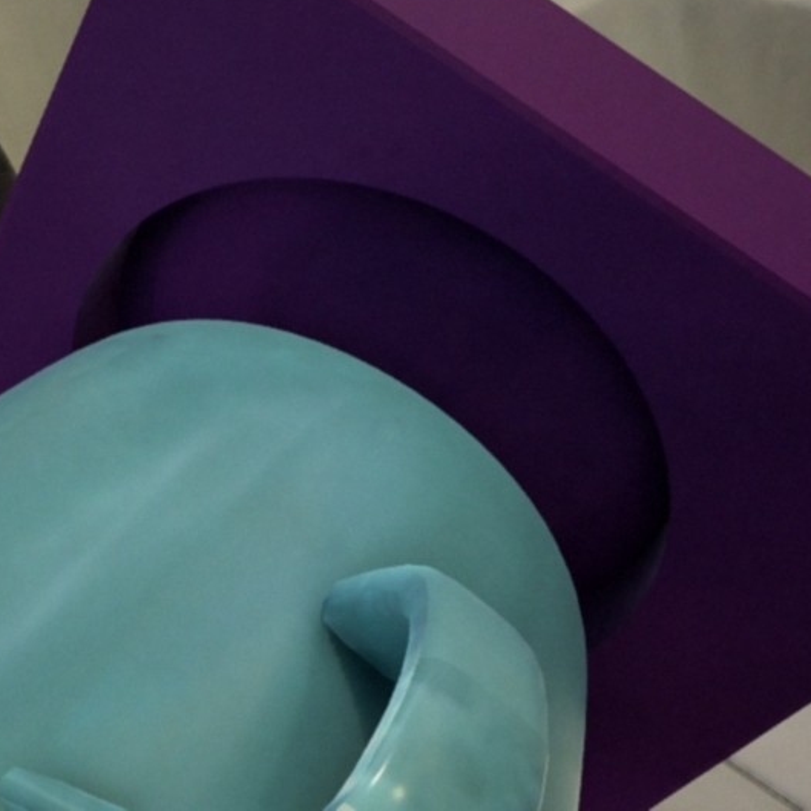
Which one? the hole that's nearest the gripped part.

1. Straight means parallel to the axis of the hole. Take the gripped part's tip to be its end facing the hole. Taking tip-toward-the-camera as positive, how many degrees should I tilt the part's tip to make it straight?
-9 degrees
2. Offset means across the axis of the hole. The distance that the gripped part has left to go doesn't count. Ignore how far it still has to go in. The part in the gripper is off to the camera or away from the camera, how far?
To the camera, 3.3 mm.
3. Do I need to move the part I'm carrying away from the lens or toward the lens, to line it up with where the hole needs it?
I need to move it away from the lens.
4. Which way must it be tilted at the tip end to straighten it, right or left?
left
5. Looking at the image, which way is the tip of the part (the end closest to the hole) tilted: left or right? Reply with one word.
right
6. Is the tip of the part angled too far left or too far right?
Too far right
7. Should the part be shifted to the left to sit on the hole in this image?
Yes
